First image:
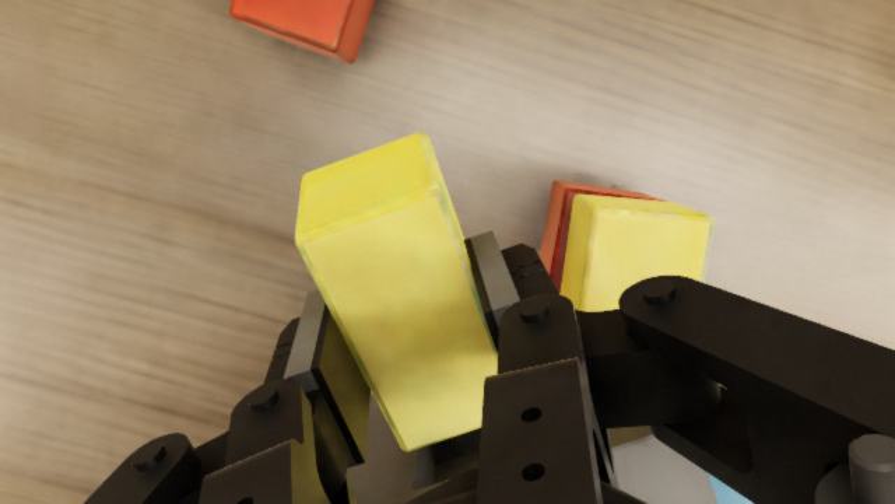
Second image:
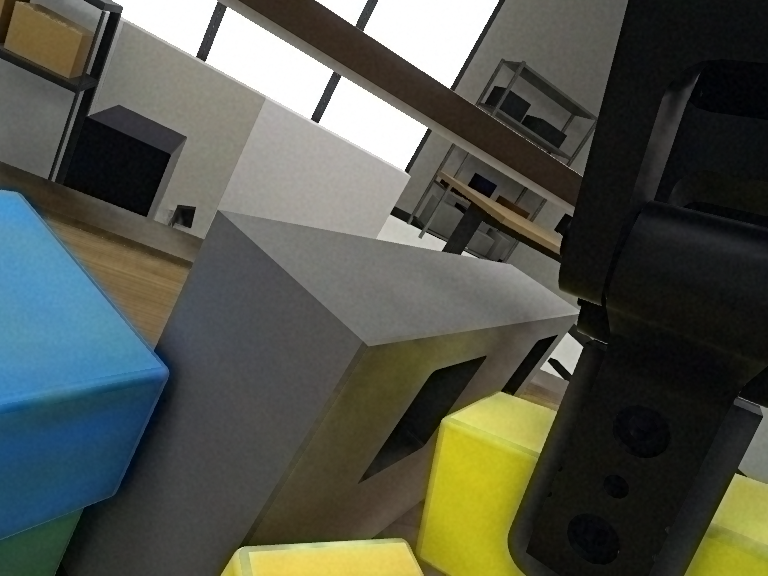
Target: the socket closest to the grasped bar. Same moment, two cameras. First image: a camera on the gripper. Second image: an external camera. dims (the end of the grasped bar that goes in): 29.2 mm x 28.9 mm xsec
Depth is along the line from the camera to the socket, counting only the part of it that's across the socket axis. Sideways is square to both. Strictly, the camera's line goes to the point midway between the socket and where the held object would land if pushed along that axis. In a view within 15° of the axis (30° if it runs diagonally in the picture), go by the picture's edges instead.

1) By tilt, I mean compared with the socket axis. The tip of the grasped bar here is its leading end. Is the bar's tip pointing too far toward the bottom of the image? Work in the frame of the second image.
Yes
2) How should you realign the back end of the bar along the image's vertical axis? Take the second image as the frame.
Tilt it down
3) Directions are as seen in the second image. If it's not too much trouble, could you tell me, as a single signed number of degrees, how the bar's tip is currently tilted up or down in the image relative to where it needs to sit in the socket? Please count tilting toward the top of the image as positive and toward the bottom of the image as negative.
-19°
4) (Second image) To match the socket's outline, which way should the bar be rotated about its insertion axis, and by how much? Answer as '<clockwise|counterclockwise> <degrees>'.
clockwise 2
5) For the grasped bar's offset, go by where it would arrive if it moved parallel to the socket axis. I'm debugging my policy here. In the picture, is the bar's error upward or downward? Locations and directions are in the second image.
Downward
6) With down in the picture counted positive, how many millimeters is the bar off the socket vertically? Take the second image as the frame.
3 mm
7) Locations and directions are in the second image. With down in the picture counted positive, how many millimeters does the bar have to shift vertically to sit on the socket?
-3 mm
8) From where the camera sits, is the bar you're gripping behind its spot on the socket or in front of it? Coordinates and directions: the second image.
Behind
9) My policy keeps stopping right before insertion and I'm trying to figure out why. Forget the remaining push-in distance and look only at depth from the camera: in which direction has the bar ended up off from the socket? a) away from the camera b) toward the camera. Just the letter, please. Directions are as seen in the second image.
a
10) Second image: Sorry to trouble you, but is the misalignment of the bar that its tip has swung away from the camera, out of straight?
Yes
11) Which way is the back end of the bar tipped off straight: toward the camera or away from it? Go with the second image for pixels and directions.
The back end is tipped toward the camera.
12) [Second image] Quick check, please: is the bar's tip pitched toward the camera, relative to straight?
No
